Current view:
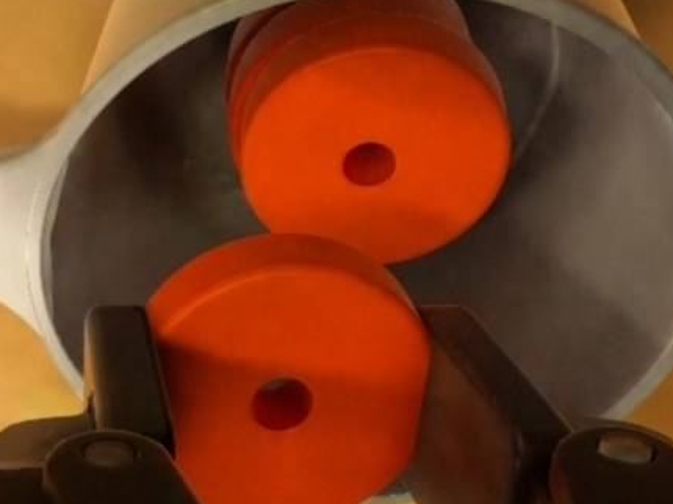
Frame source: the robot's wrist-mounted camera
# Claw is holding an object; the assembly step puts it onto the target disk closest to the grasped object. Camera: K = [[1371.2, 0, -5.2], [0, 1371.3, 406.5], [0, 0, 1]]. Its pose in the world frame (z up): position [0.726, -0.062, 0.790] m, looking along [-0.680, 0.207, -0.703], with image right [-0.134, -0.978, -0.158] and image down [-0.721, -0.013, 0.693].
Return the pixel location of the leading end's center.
x=270, y=365
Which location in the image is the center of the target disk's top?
x=372, y=164
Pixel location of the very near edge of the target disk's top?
x=373, y=46
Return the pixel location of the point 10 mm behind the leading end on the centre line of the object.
x=284, y=406
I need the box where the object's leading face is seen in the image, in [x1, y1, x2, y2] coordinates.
[123, 230, 419, 485]
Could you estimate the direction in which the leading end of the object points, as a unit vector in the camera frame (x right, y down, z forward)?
[0.00, -0.52, 0.85]
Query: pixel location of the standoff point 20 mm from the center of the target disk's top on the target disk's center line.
x=377, y=251
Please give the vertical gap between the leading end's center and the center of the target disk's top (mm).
38
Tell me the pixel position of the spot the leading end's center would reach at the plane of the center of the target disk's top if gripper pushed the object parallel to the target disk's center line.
x=274, y=188
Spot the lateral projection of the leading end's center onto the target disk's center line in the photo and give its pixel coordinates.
x=383, y=342
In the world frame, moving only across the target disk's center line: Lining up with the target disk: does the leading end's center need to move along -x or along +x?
+x
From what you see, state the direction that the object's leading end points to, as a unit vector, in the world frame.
[-0.21, 0.18, -0.96]
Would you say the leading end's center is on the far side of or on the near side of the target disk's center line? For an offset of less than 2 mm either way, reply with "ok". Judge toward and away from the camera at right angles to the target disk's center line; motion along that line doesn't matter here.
Far side
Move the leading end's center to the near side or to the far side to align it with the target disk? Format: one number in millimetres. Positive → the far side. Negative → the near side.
-3
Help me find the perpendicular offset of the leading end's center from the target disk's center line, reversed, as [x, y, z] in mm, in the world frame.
[3.8, -13.5, 0.0]
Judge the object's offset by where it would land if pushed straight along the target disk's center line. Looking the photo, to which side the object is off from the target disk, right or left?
Left
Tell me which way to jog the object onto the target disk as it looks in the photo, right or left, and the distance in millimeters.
Right, 14 millimeters
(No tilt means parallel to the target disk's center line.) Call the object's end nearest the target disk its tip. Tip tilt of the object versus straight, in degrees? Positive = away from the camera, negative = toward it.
+12°
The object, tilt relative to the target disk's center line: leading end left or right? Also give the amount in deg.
11° left
